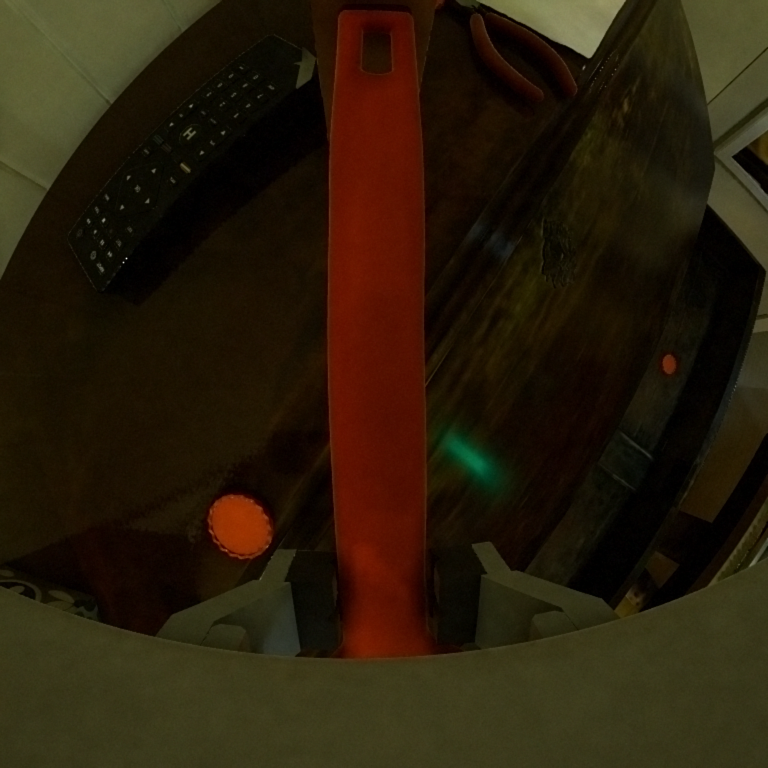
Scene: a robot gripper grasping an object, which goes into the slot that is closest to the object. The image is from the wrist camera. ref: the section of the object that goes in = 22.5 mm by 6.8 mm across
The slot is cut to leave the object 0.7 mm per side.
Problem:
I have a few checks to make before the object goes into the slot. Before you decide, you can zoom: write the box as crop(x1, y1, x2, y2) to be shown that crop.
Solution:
crop(280, 0, 530, 250)
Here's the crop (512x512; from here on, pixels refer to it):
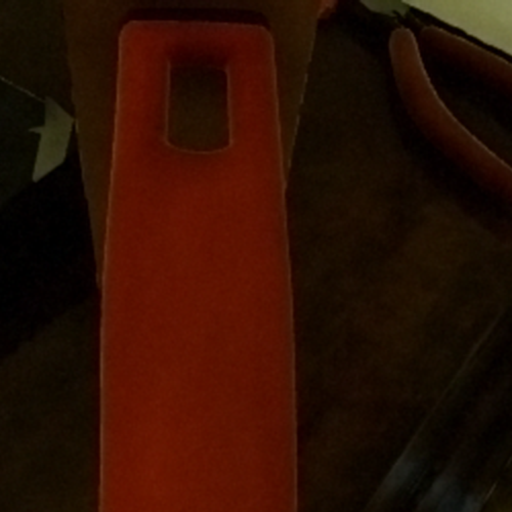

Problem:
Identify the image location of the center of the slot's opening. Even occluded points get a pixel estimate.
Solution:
(194, 26)

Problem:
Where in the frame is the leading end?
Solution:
(196, 30)

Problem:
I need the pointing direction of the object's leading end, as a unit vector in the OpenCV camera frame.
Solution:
[-0.02, -1.00, 0.01]

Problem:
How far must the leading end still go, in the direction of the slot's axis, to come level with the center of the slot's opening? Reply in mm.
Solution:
7.7 mm

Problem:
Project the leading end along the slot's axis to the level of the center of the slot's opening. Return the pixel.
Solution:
(195, 6)

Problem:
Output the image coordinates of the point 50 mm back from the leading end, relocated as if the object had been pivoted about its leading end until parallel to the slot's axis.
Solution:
(202, 259)

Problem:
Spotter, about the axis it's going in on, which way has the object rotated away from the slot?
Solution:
Clockwise

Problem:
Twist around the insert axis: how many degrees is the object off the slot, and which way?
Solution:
2°, clockwise

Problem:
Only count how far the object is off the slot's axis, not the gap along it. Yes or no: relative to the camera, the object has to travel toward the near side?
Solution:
No

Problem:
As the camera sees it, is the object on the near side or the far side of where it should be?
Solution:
the near side
